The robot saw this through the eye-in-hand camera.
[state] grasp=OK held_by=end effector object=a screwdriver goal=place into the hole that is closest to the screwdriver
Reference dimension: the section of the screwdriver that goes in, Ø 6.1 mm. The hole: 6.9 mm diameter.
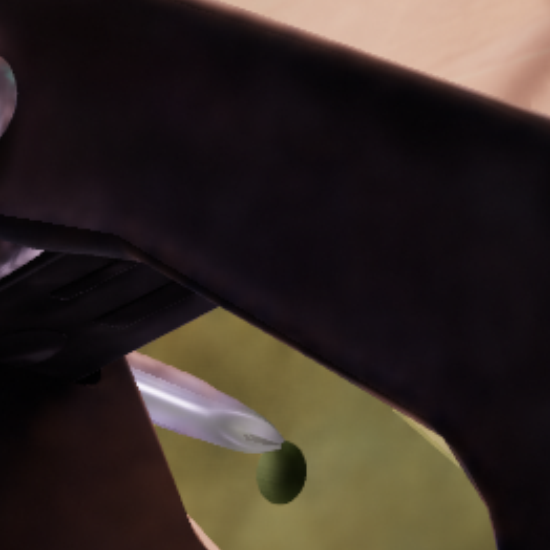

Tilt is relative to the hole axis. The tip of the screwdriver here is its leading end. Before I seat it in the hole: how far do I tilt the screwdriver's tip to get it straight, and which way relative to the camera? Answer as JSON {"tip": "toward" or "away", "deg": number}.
{"tip": "away", "deg": 8.9}
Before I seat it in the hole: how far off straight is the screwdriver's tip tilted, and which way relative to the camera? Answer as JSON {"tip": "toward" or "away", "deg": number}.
{"tip": "toward", "deg": 8.9}
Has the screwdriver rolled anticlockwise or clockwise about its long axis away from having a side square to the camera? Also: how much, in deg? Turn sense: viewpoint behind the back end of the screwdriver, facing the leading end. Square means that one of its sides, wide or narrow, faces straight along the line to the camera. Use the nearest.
7.4 degrees clockwise
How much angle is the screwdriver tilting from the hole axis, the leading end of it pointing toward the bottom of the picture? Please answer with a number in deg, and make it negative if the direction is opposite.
5.4
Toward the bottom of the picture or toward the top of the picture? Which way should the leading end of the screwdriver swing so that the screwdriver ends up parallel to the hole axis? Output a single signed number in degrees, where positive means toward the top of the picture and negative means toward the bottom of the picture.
5.4
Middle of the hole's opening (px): x=281, y=472
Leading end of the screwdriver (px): x=279, y=442
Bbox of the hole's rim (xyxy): [256, 440, 306, 504]
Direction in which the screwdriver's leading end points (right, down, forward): [0.79, 0.40, 0.45]
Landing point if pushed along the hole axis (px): x=288, y=445
